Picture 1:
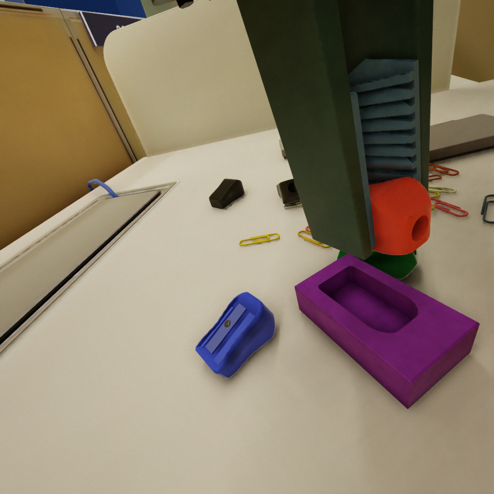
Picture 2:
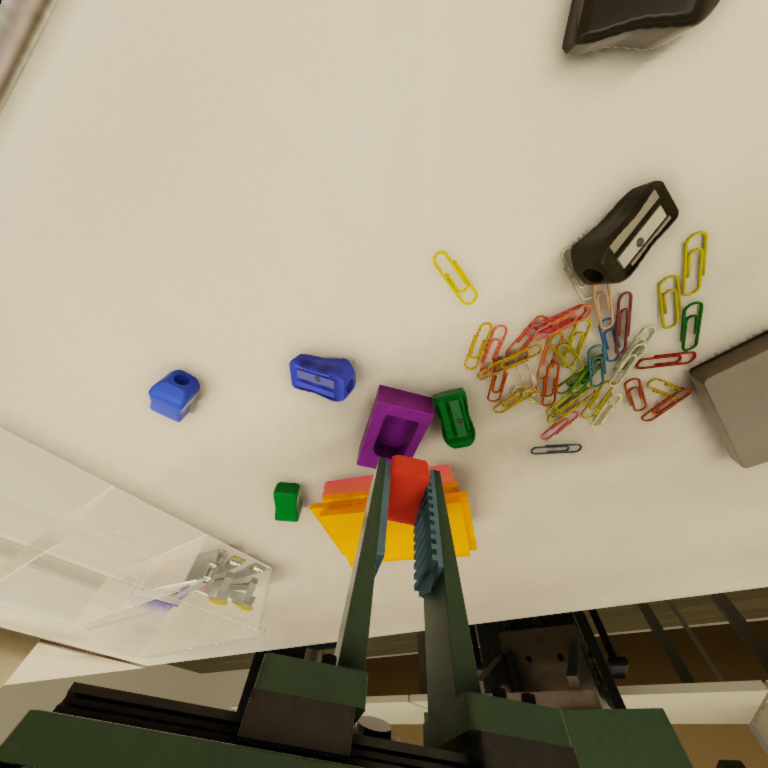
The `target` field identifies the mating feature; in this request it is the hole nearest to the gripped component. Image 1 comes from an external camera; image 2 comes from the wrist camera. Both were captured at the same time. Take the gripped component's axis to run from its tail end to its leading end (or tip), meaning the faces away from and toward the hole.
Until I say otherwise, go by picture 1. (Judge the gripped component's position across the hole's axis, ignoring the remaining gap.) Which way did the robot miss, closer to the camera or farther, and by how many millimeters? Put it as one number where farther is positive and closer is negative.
+4 mm
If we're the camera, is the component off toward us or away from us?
away from us
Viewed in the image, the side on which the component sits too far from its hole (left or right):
Right
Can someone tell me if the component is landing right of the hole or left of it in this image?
It's landing right of it.
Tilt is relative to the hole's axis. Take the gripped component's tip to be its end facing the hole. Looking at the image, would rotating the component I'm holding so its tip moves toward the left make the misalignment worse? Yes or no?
No
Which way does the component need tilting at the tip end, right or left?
Left
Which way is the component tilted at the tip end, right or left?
Right
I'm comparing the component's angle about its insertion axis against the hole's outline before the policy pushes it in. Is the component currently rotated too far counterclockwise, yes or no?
Yes.
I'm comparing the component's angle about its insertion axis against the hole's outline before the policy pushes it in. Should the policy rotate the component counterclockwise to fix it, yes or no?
No.
